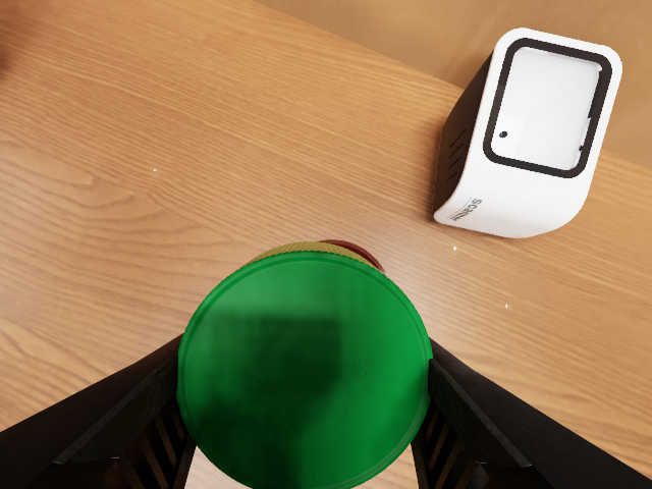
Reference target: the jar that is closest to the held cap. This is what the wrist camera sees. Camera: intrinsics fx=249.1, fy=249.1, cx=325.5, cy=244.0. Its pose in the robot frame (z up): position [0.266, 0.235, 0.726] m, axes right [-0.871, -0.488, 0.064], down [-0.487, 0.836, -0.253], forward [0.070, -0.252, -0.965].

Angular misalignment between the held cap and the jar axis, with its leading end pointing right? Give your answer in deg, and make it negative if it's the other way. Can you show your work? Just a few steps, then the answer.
Leading end at [309, 337]
20 mm back along its center line: [308, 370]
If it were straight, that would be at [309, 345]
The difference has a component of 0.8 px left
At about 3.67 px/mm, that's 0.8 / 3.67 = 0.2 mm
Its rear end leans asin(0.2 / 20) = 1° that way, so its leading end points right
Answer: 1

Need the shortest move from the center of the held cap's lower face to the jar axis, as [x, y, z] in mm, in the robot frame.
[-2.5, -18.1, 0.0]

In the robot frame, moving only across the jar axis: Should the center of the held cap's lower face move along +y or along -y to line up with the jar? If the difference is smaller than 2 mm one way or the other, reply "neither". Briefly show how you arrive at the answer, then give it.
Move right ≈ 11.0 mm, along [-0.87, -0.49, 0.00]
Move down in the image ≈ -14.6 mm, along [-0.49, 0.87, 0.00]
y: 11.0 × -0.49 + -14.6 × 0.87 = -18.1 mm
Answer: -y

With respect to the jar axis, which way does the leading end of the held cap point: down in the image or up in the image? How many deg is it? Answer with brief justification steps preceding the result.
Leading end at [309, 337]
20 mm back along its center line: [308, 370]
If it were straight, that would be at [309, 345]
The difference has a component of 25.9 px down in the image
At about 3.97 px/mm, that's 25.9 / 3.97 = 6.5 mm
Its rear end leans asin(6.5 / 20) = 19° that way, so its leading end points up in the image
Answer: up, 19°

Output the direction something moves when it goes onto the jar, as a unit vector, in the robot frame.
[0.00, 0.00, -1.00]

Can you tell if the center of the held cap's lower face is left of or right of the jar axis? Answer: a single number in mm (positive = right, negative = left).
-11.0

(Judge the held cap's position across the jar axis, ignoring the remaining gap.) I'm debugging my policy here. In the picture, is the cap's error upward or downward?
Downward

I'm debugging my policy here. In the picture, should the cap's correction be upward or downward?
Upward

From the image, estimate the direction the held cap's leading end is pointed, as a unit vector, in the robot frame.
[0.15, -0.29, -0.95]

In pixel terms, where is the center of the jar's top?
[333, 298]

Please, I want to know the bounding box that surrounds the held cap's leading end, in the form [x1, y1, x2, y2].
[211, 241, 403, 427]

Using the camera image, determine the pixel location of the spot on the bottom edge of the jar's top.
[333, 365]

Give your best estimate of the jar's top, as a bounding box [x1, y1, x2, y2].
[271, 239, 393, 365]

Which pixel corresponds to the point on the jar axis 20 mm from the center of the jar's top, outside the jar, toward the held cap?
[337, 296]

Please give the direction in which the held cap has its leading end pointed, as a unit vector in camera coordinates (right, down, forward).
[-0.05, -0.08, 1.00]

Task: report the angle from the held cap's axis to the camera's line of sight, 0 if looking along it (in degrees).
25°

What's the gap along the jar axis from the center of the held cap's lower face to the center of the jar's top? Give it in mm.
Unclear from nearly end-on: roughly 21 to 35 mm. A side view would settle it.

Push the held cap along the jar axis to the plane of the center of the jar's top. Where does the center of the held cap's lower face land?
[309, 330]

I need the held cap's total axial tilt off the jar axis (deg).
19°
